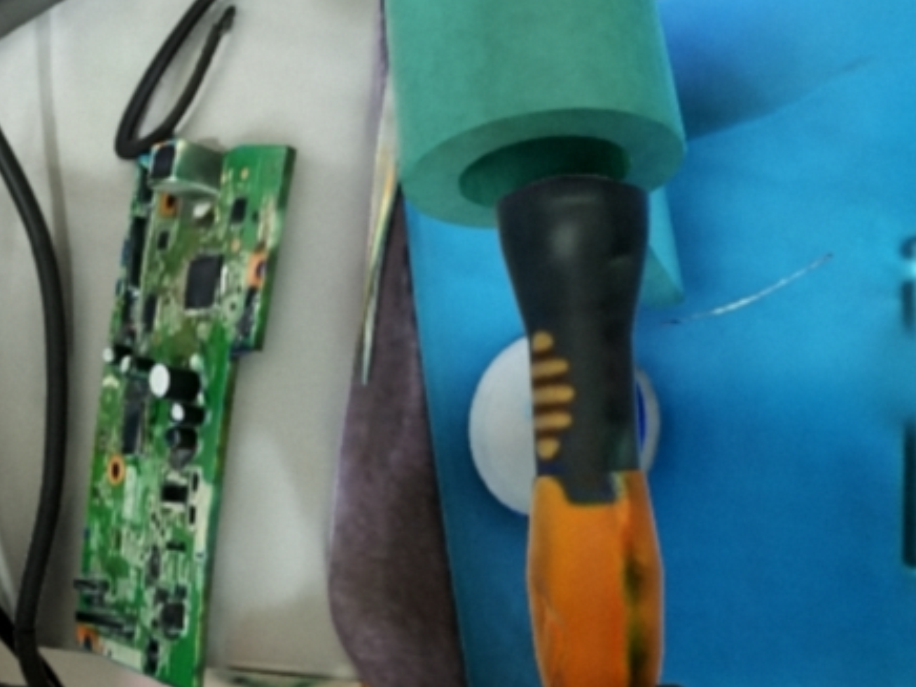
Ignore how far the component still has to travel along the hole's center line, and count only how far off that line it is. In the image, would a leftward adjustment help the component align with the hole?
Yes

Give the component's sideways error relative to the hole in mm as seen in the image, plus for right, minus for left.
+2.9 mm

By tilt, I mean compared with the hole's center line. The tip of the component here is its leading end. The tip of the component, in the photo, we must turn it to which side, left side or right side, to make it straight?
left

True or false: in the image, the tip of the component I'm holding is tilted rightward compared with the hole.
True

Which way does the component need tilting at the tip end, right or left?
Left

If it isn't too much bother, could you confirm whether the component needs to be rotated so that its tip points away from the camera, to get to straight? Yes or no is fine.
Yes

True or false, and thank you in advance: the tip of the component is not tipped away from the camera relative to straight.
True

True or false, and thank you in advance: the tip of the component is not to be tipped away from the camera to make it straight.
False

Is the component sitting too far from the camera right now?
No

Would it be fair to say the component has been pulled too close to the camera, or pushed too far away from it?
pulled

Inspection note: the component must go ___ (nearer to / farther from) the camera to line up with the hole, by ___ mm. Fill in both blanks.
Farther from, 1.5 mm
